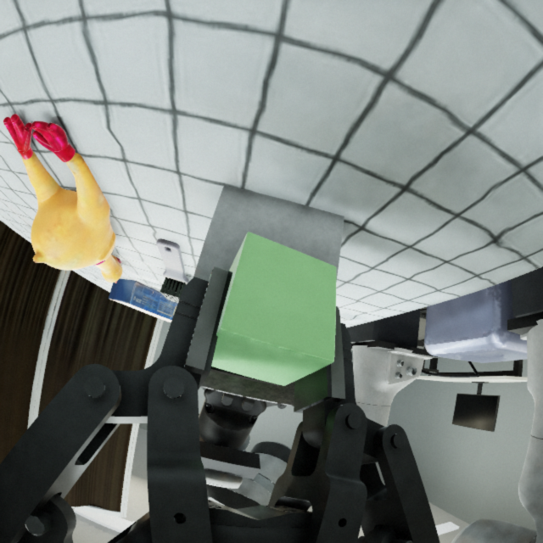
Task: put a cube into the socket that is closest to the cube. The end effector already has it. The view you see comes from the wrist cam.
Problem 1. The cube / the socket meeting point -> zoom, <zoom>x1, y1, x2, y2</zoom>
<zoom>130, 240, 310, 420</zoom>
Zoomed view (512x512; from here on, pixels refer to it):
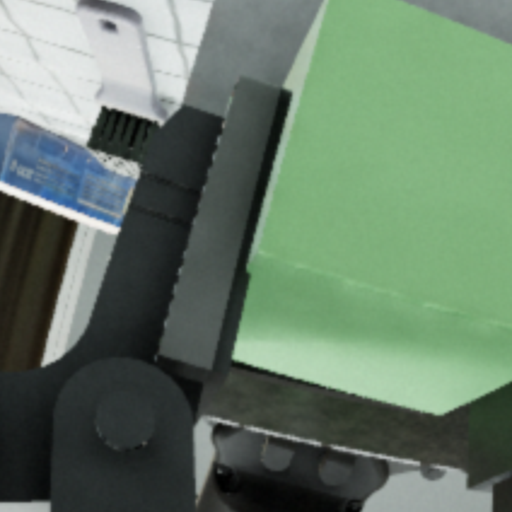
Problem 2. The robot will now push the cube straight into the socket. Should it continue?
No. Tilt the cube's back end 15° left and 17° toward the bottom of the picture, pivoting on its leading end. Then slide it straight in.
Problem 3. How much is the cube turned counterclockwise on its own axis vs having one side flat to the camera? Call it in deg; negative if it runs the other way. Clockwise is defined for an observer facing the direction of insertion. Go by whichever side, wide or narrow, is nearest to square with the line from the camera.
+27
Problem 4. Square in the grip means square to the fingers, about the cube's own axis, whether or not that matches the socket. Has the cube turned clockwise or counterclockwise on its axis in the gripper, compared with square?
Clockwise
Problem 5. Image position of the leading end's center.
(348, 266)
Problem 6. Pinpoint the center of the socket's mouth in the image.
(341, 276)
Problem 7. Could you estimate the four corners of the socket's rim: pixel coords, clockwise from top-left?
(260, 137), (474, 188), (427, 416), (203, 365)
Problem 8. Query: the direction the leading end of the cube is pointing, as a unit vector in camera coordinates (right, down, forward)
[-0.37, 0.54, 0.76]
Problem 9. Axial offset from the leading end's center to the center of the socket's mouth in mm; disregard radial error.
Can't tell exactly from nearly end-on: roughly 15 to 29 mm. A side view would settle it.
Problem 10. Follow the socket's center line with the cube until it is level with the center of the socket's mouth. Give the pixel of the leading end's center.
(340, 275)
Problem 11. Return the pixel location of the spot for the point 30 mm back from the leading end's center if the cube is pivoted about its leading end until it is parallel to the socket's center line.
(365, 245)
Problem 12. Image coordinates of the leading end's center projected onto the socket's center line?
(349, 267)
